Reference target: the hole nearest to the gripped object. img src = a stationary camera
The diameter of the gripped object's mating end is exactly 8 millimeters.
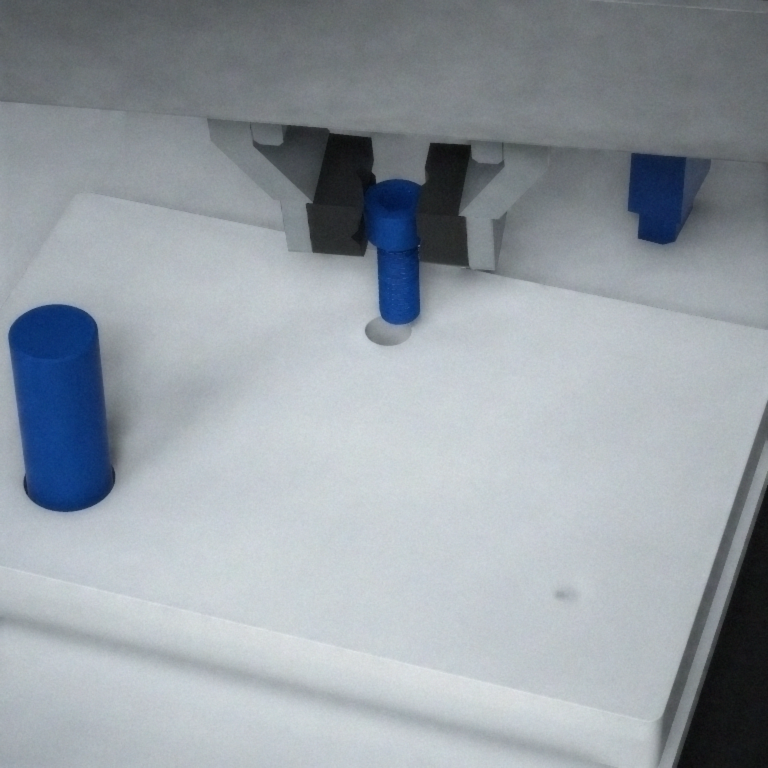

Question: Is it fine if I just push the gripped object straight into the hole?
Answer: No. Move the gripped object 2 mm left and 2 mm closer to the camera. Then guide it straight in.
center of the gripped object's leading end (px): (399, 311)
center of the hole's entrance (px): (388, 329)
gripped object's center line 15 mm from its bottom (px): (397, 252)
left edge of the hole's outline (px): (365, 329)
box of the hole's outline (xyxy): [365, 314, 411, 345]
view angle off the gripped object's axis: 49°
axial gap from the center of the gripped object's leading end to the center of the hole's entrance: 3 mm
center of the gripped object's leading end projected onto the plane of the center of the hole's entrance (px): (399, 321)
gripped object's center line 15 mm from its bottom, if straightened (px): (399, 252)
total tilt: 1°
